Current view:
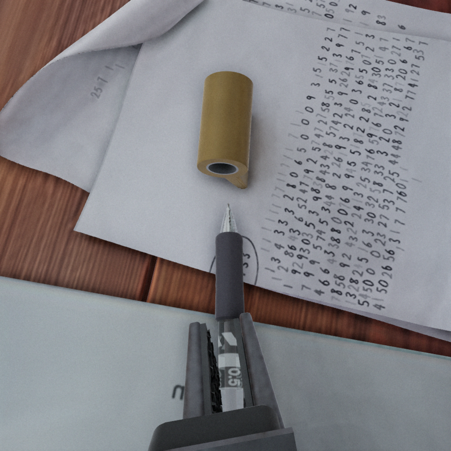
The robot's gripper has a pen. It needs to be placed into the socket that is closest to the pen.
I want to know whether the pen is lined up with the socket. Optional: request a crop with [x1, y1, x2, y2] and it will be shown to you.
[120, 130, 310, 320]
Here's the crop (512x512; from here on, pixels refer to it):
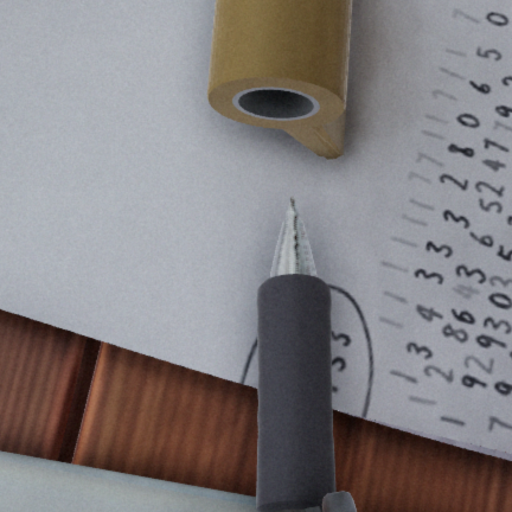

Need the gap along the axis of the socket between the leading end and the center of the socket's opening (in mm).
16.1 mm

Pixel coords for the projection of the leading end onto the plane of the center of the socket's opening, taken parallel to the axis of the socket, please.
[299, 105]

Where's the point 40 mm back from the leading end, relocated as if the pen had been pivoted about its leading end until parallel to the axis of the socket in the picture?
[275, 437]

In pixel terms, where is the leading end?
[292, 196]

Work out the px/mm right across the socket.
5.9

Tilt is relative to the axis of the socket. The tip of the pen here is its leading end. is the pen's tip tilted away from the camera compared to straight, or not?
yes

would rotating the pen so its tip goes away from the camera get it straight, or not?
no

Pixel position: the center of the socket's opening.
[276, 104]

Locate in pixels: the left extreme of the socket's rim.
[238, 101]

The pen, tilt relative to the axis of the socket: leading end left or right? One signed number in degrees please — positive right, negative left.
-4

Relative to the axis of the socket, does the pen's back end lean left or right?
Right

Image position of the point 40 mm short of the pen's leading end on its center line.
[295, 430]
